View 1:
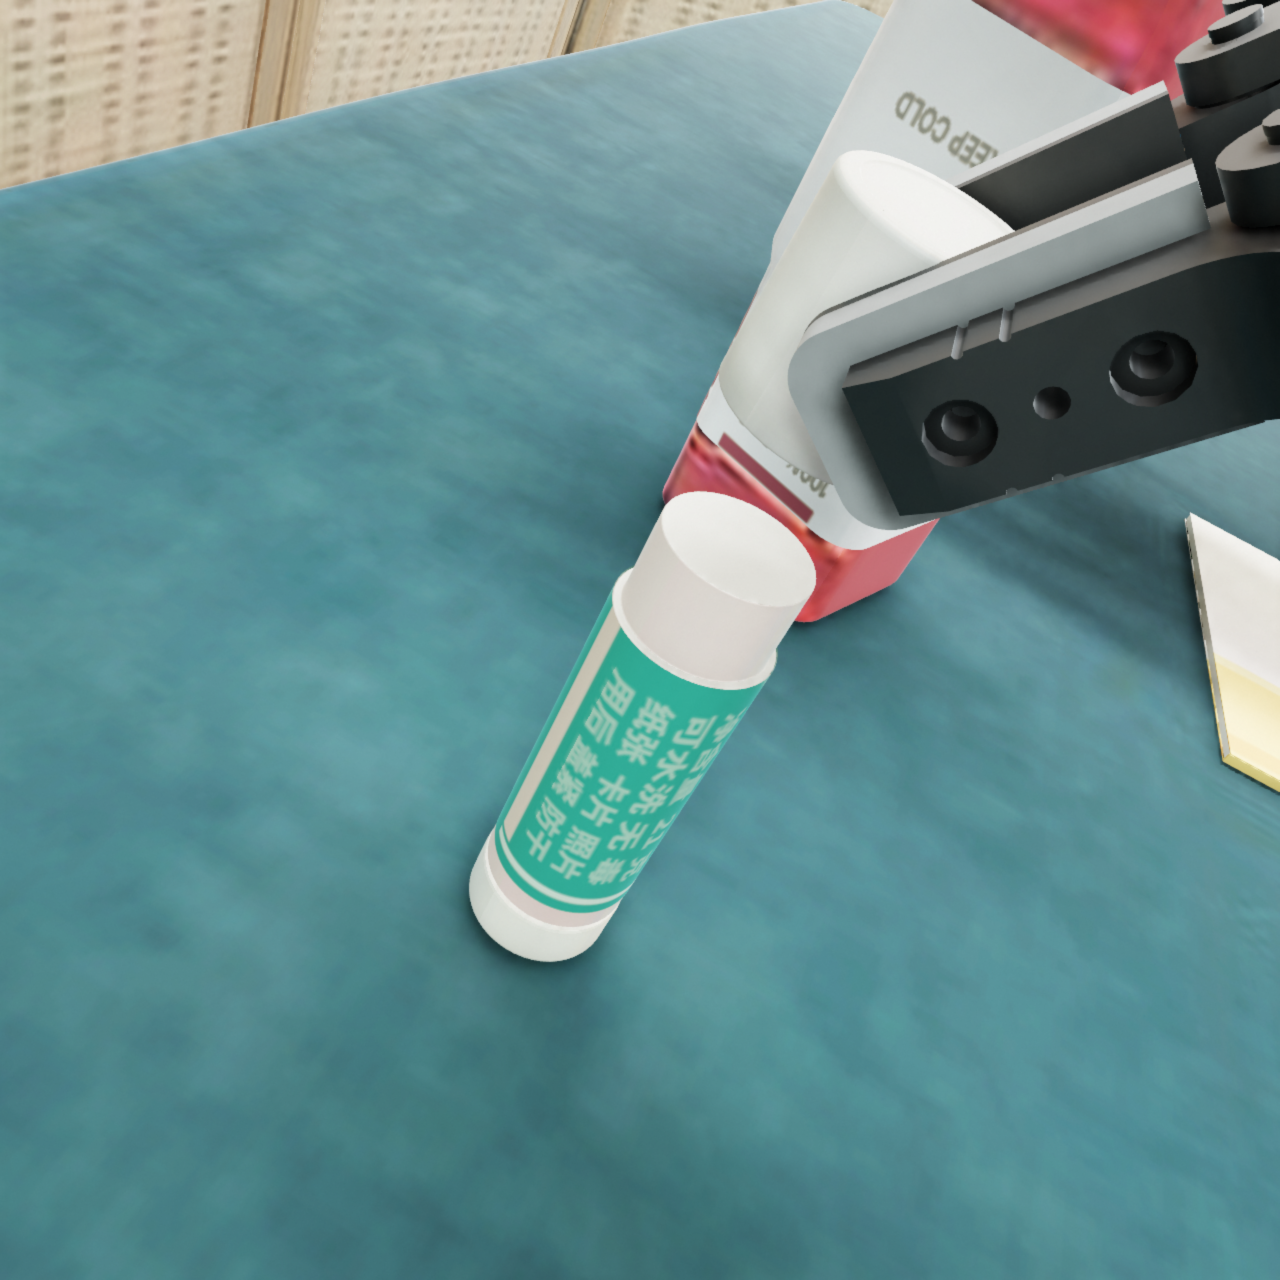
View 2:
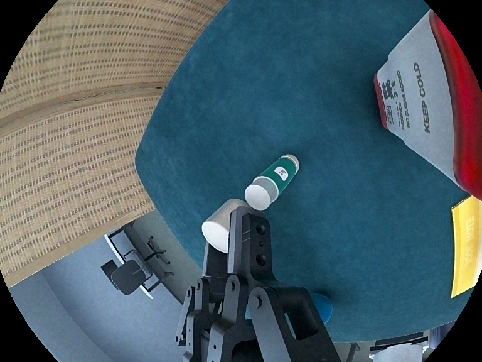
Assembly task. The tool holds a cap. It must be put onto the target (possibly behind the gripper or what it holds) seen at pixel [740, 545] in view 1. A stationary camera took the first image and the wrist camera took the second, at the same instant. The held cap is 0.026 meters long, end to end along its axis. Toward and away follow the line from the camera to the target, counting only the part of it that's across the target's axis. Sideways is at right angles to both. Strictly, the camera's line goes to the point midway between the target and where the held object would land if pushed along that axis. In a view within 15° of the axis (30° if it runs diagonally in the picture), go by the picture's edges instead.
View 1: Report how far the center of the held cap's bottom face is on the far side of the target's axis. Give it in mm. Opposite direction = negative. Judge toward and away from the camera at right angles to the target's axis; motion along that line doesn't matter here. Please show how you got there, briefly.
View 1: leading end at (815, 419), target at (740, 545)
View 2: leading end at (239, 214), target at (256, 197)
Let g be the gap along the axis, d the offset away from view 1's camera, and s the offset to the right in view 1
s ≈ 0.3 mm
In view 1 it looks 16.7 mm out along the axis: 0.85 g + 0.53 d = 16.7
In view 2 it looks 16.0 mm out along the axis: 0.65 g - 0.75 d + 0.16 s = 16.0
Solving: g = 21.4 mm, d = -2.8 mm
=> -2.8

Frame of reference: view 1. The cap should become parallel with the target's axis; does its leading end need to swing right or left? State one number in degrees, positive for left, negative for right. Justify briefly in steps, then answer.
Leading end at (815, 419)
20 mm back along its center line: (914, 269)
If it were straight, that would be at (904, 262)
The difference has a component of 11.4 px right
At about 9.66 px/mm, that's 11.4 / 9.66 = 1.2 mm
Its rear end leans asin(1.2 / 20) = 3° that way, so its leading end points left
=> -3

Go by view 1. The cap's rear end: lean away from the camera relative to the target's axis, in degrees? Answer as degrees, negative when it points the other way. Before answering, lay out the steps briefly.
Leading end at (815, 419)
20 mm back along its center line: (914, 269)
If it were straight, that would be at (904, 262)
The difference has a component of 0.9 px towards the camera
At about 2.93 px/mm, that's 0.9 / 2.93 = 0.3 mm
Its rear end leans asin(0.3 / 20) = 1° that way, so its leading end points away from the camera
=> -1
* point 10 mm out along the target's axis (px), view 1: (774, 484)
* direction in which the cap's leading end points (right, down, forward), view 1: [-0.41, 0.65, 0.63]
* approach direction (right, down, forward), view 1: [-0.37, 0.69, 0.62]
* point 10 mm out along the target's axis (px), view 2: (250, 204)
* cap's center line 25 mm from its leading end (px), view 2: (218, 237)
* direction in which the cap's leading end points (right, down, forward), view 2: [0.50, -0.44, 0.75]
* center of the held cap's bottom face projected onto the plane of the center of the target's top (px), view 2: (254, 199)
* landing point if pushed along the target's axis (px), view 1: (736, 557)
